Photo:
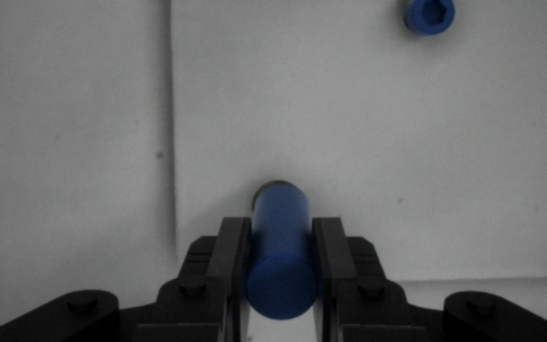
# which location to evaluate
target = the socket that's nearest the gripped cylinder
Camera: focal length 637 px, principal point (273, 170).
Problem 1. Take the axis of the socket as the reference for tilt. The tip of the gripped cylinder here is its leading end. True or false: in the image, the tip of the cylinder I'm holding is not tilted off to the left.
True

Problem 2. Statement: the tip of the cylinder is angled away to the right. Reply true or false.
true

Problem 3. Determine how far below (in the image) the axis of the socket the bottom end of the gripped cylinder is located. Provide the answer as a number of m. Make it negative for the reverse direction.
-0.002

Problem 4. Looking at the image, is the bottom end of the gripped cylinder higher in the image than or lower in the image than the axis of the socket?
Higher

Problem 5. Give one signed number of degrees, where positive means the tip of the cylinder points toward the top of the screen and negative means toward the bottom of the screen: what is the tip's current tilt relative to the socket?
9

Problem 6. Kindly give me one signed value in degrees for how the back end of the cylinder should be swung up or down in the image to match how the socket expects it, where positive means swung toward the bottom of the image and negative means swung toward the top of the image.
-9°

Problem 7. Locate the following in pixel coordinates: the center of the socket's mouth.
(278, 207)

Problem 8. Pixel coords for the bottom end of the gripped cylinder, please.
(282, 208)

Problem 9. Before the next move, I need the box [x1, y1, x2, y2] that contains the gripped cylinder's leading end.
[254, 182, 309, 234]

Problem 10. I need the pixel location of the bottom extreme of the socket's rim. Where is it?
(278, 233)

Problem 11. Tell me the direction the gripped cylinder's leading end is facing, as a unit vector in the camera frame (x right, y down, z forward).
[0.01, -0.28, 0.96]

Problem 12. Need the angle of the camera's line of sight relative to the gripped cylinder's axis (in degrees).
20°

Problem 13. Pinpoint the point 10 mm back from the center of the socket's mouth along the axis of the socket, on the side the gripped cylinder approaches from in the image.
(281, 212)

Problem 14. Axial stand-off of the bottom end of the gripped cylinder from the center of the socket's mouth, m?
Can't tell exactly from nearly end-on: about 0.009 to 0.030 m. A look from the side would help.

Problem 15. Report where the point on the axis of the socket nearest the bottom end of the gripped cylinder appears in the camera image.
(282, 215)

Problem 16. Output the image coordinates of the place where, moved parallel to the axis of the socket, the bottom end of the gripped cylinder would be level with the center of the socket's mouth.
(277, 200)
